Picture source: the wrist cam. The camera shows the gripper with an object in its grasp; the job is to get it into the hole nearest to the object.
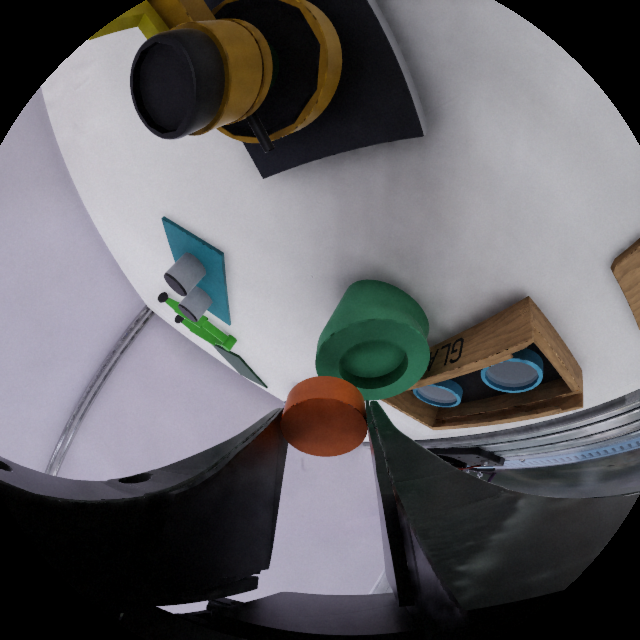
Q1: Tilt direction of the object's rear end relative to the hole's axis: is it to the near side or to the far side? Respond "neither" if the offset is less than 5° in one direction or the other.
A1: near side
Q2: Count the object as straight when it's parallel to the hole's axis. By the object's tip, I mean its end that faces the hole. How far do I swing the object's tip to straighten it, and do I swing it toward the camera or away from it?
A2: 13.9°, toward the camera
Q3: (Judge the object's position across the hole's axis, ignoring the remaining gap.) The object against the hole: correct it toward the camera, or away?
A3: away
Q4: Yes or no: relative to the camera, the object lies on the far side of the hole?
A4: No
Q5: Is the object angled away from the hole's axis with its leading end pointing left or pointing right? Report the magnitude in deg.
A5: 1.3° left
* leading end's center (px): (325, 407)
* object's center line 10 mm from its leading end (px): (324, 422)
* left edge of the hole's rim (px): (338, 368)
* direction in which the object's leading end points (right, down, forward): [0.07, -0.37, 0.93]
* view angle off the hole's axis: 46.8°
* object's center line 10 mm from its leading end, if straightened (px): (324, 426)
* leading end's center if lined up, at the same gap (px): (378, 409)
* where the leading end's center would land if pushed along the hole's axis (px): (328, 365)
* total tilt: 14.0°
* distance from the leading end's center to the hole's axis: 24 mm
